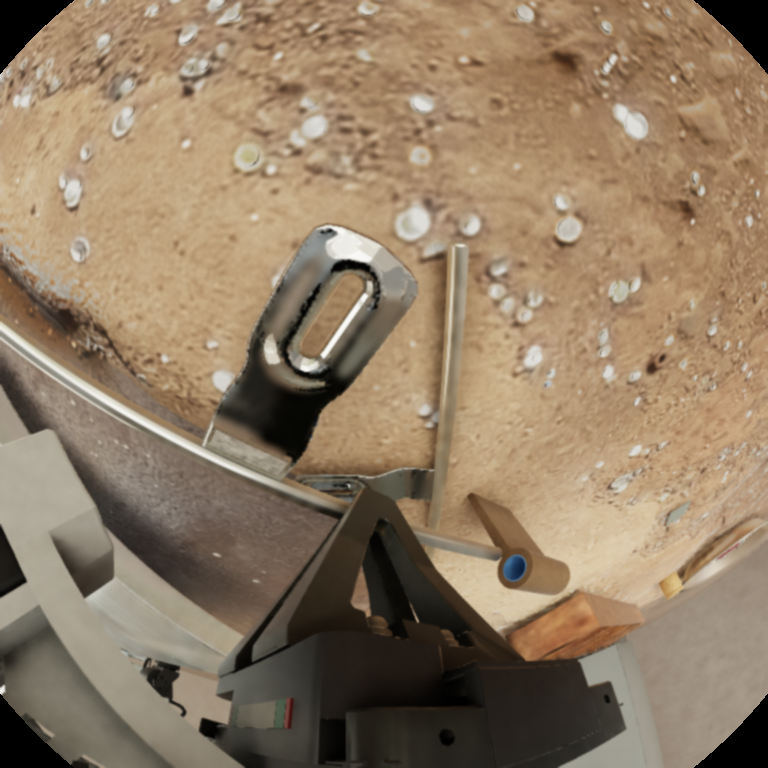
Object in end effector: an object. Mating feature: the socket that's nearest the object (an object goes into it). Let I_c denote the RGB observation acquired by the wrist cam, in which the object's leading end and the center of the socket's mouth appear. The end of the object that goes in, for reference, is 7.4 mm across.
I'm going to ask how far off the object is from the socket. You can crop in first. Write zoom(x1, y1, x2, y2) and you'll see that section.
zoom(450, 500, 550, 600)
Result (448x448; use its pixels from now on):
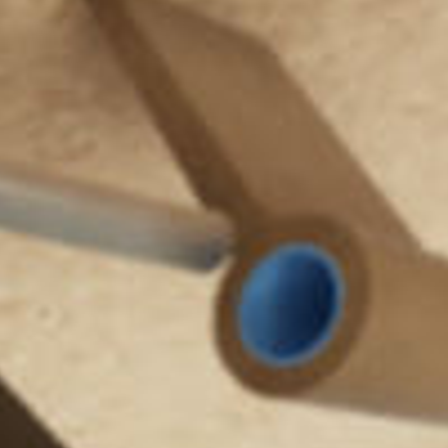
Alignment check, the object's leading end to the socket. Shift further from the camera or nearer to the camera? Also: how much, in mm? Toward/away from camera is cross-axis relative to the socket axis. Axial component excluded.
9 mm nearer
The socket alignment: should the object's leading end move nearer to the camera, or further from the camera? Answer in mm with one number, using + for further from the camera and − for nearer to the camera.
-9
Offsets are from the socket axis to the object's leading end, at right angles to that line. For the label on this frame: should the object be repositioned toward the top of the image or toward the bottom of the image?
Bottom
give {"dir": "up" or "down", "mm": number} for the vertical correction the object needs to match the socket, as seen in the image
{"dir": "down", "mm": 4}
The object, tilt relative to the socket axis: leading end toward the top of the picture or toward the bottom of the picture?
Up
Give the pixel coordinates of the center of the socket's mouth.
(289, 304)
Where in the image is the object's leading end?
(213, 243)
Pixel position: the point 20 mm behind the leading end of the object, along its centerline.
(98, 217)
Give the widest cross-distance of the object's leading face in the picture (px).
64
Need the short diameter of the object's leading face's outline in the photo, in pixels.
49
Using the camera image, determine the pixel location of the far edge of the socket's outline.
(247, 292)
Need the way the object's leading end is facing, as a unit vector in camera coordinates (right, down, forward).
[0.81, 0.45, 0.37]
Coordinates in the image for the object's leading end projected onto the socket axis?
(258, 296)
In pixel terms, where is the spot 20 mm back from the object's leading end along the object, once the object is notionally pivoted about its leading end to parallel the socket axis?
(104, 207)
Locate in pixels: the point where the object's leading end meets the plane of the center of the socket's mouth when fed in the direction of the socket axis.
(244, 253)
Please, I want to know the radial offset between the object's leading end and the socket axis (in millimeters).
10
